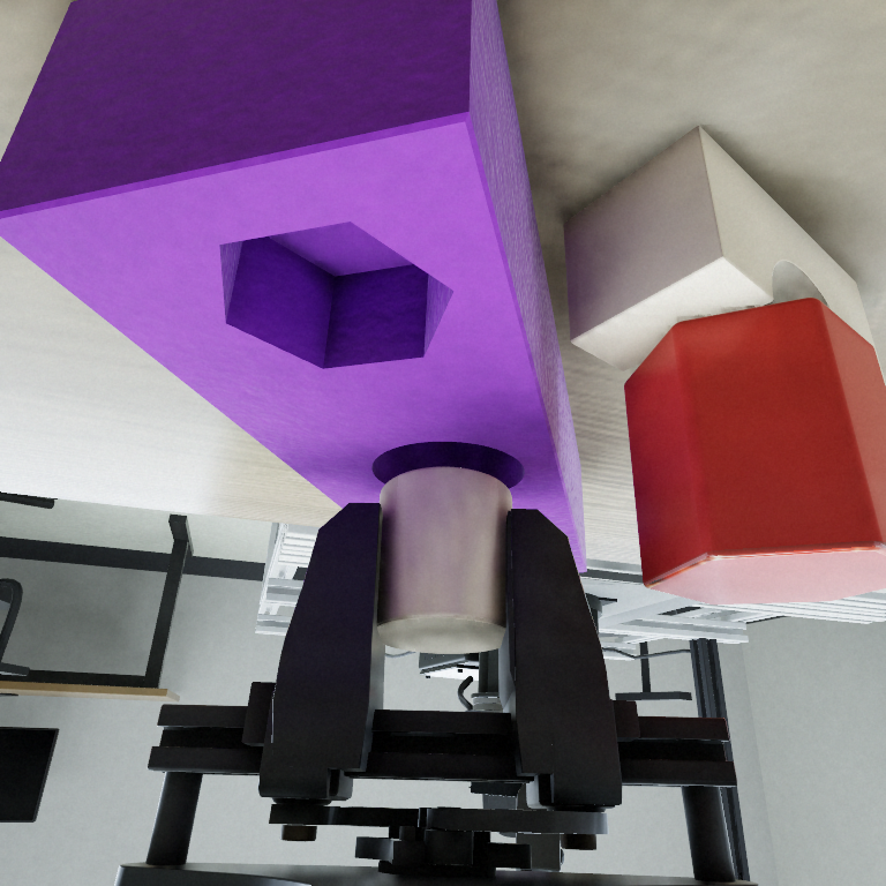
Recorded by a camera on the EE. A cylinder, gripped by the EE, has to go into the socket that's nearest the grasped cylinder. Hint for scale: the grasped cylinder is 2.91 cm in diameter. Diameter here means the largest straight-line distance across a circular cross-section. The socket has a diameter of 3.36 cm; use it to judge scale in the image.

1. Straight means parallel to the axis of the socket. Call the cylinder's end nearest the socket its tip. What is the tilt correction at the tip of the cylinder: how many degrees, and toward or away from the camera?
7° toward the camera
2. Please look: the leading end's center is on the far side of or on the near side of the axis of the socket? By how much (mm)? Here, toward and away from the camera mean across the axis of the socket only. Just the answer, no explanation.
1.9 mm to the far side
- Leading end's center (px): (446, 496)
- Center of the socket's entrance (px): (448, 473)
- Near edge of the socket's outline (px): (449, 441)
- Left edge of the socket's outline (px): (372, 470)
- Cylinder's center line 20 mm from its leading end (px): (444, 584)
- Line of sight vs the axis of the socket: 68 deg
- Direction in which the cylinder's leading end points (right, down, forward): [0.02, -0.86, 0.52]
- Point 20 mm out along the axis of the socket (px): (445, 562)
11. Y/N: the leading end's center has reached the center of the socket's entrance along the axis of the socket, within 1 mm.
No
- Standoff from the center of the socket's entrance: 4.9 mm
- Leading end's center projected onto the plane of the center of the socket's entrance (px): (446, 476)
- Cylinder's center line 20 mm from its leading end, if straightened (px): (442, 587)
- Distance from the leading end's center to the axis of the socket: 1.9 mm
